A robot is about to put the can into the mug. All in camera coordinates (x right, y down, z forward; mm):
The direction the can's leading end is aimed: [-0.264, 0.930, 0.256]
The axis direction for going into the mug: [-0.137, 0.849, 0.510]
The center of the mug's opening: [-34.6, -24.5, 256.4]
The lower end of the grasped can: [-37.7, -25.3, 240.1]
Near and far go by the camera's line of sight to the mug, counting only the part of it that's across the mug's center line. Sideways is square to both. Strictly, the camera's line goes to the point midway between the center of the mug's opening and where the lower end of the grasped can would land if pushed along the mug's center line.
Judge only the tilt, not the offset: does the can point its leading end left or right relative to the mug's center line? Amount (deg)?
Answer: left, 9 degrees

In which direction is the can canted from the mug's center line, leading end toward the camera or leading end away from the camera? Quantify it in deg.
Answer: toward, 14 degrees

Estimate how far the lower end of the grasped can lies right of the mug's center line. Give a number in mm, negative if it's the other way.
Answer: -5.6

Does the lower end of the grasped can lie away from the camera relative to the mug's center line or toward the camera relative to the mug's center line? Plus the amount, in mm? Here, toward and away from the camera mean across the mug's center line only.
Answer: toward, 13.1 mm
